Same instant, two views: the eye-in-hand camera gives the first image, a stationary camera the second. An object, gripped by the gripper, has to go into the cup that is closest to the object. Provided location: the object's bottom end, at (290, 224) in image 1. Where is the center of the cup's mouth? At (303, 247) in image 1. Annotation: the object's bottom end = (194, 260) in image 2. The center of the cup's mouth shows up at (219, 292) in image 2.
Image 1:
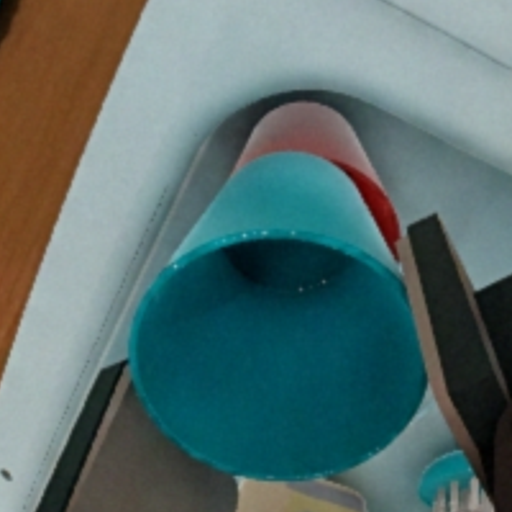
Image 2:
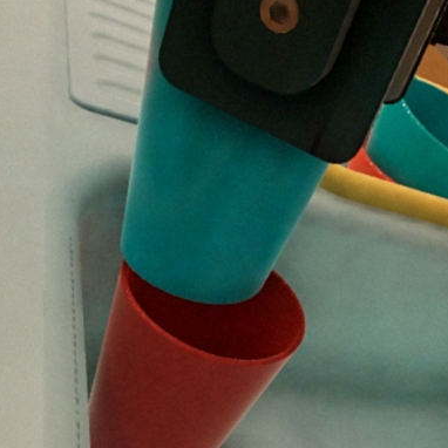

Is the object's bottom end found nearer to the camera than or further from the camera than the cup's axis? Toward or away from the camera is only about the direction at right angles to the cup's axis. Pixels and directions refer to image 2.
further

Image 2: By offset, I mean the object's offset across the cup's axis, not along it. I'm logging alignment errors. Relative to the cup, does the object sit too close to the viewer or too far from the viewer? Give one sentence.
It sits too far from the viewer.

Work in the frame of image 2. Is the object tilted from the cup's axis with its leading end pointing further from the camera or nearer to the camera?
nearer

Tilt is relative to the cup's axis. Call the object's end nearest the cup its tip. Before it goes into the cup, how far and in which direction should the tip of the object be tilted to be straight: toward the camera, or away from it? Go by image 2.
2.8° away from the camera

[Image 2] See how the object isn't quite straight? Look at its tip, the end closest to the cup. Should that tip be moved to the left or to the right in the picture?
Left
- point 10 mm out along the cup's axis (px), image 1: (303, 272)
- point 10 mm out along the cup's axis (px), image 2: (236, 257)
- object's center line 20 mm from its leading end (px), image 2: (222, 179)
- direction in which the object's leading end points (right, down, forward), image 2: [-0.39, 0.80, 0.45]
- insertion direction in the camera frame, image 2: [-0.46, 0.75, 0.48]
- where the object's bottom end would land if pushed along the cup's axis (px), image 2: (189, 272)
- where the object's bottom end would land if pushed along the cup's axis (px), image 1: (290, 216)
